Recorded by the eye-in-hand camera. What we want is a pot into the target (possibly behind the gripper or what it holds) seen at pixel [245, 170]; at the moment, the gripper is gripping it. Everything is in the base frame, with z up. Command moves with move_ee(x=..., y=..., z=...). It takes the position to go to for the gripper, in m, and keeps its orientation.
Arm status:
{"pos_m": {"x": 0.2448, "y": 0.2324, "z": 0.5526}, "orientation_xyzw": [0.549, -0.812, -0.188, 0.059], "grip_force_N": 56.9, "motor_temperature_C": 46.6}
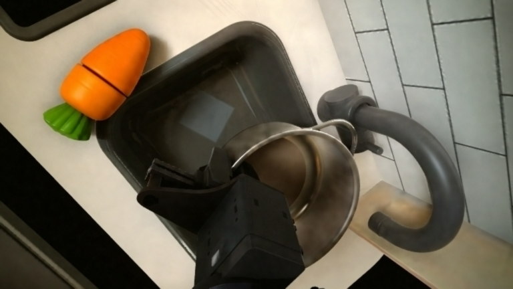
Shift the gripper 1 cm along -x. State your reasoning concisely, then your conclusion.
Now at {"x": 0.2448, "y": 0.2324, "z": 0.5526}
Move by {"x": -0.0100, "y": 0.0000, "z": 0.0000}
x: 0.2448 - 0.0100 = 0.2348
y: 0.2324 + 0.0000 = 0.2324
z: 0.5526 + 0.0000 = 0.5526
So: move_ee(x=0.2348, y=0.2324, z=0.5526)
